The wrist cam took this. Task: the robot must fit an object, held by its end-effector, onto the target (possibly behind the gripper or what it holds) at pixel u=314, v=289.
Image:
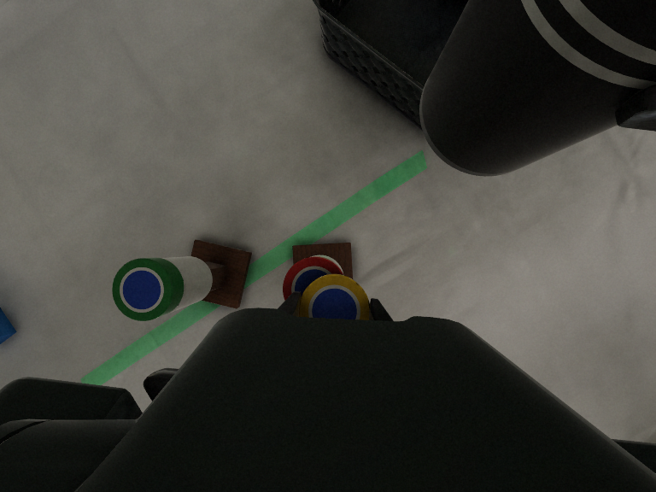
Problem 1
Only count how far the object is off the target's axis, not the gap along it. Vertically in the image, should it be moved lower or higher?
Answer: Higher
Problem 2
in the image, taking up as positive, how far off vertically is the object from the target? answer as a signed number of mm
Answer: -10.2 mm
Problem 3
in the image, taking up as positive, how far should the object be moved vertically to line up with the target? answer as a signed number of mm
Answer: +10.2 mm
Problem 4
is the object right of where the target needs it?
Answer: yes
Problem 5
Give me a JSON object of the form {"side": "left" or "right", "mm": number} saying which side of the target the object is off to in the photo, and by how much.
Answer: {"side": "right", "mm": 12.3}
